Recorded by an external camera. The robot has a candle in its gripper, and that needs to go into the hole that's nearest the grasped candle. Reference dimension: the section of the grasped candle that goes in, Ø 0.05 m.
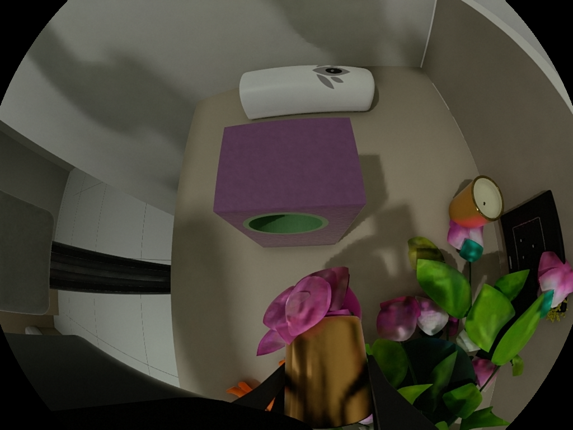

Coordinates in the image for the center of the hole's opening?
[285, 225]
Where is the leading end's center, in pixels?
[323, 322]
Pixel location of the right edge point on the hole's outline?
[322, 223]
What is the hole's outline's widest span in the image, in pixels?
74
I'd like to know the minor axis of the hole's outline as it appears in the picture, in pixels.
19
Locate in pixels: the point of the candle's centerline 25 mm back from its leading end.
[325, 360]
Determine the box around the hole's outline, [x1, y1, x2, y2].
[248, 214, 322, 233]
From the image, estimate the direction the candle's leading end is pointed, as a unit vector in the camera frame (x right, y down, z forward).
[-0.03, -0.80, 0.61]
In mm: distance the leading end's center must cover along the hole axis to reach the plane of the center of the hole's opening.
65.4 mm
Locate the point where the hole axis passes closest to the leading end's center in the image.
[287, 321]
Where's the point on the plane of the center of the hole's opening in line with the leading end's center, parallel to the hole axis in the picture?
[319, 222]
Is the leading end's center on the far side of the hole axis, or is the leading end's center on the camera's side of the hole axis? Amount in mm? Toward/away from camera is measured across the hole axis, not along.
Can't tell exactly from this view: somewhere between 12.0 mm to the camera's side and 0.0 mm. A closer look or another angle would help.
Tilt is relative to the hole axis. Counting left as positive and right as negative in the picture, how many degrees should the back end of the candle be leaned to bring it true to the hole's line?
2.1°
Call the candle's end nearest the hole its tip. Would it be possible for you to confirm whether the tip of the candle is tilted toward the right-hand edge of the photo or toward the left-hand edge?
It is tilted toward the left-hand edge.
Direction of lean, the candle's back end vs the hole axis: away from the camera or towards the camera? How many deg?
20.1° towards
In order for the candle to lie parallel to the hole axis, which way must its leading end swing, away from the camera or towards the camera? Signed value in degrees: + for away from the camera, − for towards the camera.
-20.1
